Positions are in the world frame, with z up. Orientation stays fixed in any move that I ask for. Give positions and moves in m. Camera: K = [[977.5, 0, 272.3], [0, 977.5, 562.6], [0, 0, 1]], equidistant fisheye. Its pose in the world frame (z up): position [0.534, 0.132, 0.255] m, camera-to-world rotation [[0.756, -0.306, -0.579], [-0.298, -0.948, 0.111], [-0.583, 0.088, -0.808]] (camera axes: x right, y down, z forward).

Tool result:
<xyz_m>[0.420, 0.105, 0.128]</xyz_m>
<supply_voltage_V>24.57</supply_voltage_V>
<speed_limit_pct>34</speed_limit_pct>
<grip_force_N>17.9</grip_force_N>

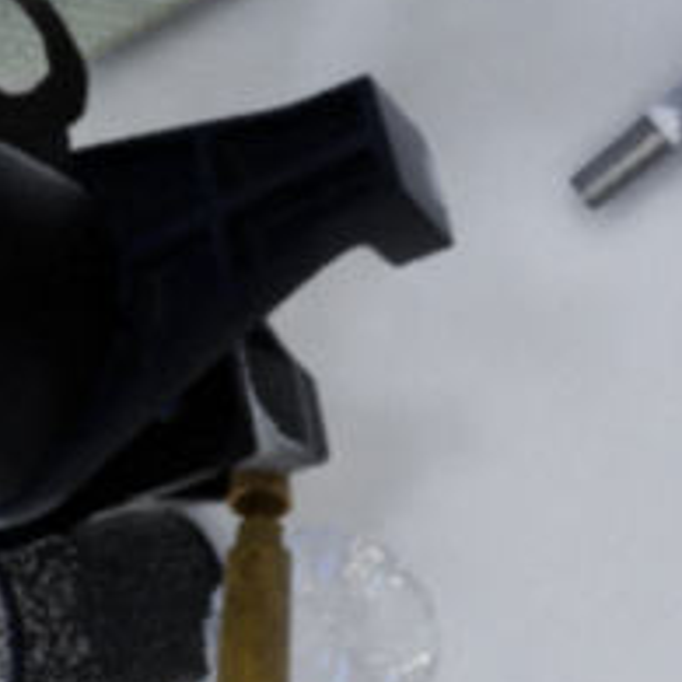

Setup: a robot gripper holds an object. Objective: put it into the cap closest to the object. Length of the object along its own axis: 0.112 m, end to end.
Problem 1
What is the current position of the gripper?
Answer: [0.420, 0.105, 0.128]
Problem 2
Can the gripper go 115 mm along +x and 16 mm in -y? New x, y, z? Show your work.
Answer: Now at [0.420, 0.105, 0.128]
Move by [0.115, -0.016, 0.000]
x: 0.420 + 0.115 = 0.535
y: 0.105 - 0.016 = 0.089
z: 0.128 + 0.000 = 0.128
Answer: [0.535, 0.089, 0.128]
